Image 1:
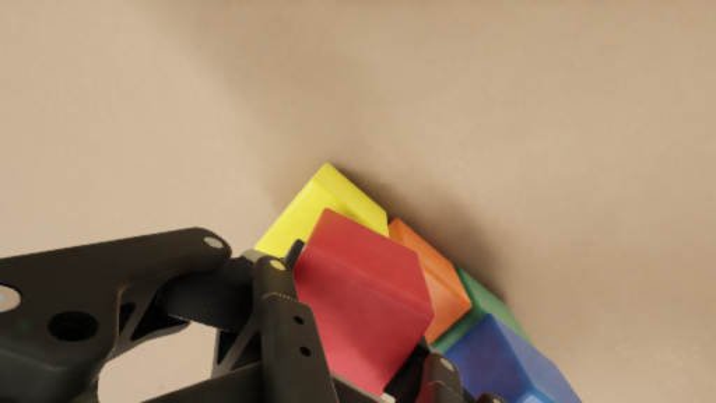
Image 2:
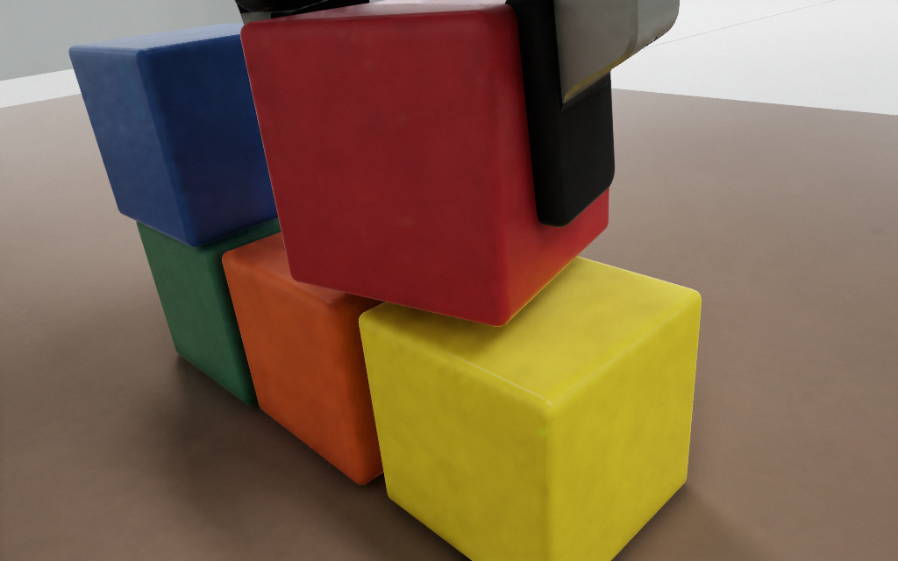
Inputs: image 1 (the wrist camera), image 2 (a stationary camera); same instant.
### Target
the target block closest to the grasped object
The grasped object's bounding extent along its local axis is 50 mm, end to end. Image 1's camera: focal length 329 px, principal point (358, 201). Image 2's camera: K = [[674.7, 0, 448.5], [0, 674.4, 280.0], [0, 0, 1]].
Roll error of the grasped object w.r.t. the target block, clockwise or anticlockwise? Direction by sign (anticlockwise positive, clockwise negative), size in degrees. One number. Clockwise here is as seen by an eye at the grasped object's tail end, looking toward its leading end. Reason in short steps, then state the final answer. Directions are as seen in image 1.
Across its leading end, its midline runs from (303, 248) to (393, 292)
Matched to the target block, that would run from (309, 239) to (386, 301)
So it's rolled about 14° anticlockwise
Final answer: 14
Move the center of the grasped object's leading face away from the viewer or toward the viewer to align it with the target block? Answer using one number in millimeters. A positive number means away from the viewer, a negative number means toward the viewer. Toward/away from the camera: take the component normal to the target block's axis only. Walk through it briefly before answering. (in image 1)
Image 1: leading end at (349, 270), target block at (320, 246)
Image 2: leading end at (455, 255), target block at (527, 301)
Let g be the gap along the axis, d the offset away from image 1's camera, and s the offset to the right in image 1
s ≈ 16.7 mm
In image 1 it looks 6.1 mm out along the axis: 0.42 g + 0.9 d - 0.11 s = 6.1
In image 2 it looks 10.2 mm out along the axis: 0.88 g + 0.45 d + 0.13 s = 10.2
Solving: g = 6.1 mm, d = 6.0 mm
Final answer: -6.0
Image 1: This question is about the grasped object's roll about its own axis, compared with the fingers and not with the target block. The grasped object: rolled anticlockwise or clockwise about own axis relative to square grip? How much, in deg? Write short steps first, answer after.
Across its leading end, its midline runs from (303, 248) to (393, 292)
Square in the fingers, that would run from (305, 244) to (391, 296)
So it's rolled about 6° anticlockwise
Final answer: Anticlockwise, 6°
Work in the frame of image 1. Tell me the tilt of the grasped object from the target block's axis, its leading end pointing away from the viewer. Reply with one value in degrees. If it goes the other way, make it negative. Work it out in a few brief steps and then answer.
Leading end at (349, 270)
30 mm back along its center line: (343, 306)
If it were straight, that would be at (343, 306)
The difference has a component of 0.5 px away from the viewer
At about 2.19 px/mm, that's 0.5 / 2.19 = 0.2 mm
Its tail end leans asin(0.2 / 30) = 0° that way
Final answer: 0
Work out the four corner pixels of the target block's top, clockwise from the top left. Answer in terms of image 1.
(312, 177), (390, 242), (327, 307), (252, 249)
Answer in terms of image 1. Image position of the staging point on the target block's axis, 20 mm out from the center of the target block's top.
(313, 264)
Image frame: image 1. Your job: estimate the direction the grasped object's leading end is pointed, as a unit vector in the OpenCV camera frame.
[0.05, -0.27, 0.96]
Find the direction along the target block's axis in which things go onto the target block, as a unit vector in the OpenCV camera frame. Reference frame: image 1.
[0.05, -0.27, 0.96]
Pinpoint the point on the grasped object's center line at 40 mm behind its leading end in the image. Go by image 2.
(437, 58)
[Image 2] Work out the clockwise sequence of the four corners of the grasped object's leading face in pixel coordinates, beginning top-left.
(288, 283), (425, 205), (610, 229), (503, 333)
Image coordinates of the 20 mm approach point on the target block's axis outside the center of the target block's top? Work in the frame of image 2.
(523, 206)
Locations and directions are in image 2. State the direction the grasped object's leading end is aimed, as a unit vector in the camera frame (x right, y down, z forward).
[0.09, 0.90, 0.43]
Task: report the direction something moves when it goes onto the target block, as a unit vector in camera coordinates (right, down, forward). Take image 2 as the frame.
[0.09, 0.90, 0.43]
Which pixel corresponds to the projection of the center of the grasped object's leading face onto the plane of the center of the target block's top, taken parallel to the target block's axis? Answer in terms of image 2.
(458, 281)
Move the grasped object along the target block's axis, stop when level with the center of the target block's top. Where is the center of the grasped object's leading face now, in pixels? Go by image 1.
(349, 265)
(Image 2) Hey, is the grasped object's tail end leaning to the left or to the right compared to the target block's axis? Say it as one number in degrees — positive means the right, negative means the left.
0
